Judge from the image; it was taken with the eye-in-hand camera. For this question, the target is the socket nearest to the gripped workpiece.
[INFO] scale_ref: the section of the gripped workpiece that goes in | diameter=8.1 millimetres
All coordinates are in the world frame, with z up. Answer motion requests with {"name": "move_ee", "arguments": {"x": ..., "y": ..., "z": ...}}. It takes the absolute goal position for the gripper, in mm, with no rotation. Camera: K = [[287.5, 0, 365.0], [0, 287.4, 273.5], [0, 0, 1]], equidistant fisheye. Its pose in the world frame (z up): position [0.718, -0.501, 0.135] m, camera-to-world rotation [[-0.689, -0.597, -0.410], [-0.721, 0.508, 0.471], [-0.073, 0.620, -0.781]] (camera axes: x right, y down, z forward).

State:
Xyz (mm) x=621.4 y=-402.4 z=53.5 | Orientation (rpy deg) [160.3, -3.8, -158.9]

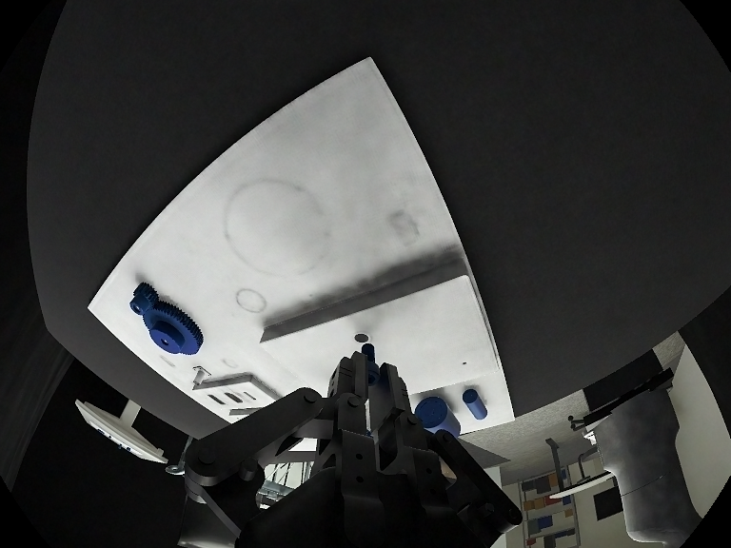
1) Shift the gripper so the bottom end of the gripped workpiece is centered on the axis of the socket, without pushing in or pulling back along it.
{"name": "move_ee", "arguments": {"x": 624.9, "y": -399.4, "z": 53.5}}
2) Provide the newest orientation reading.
[160.3, -3.8, -158.9]
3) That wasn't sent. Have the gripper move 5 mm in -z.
{"name": "move_ee", "arguments": {"x": 621.4, "y": -402.4, "z": 48.5}}
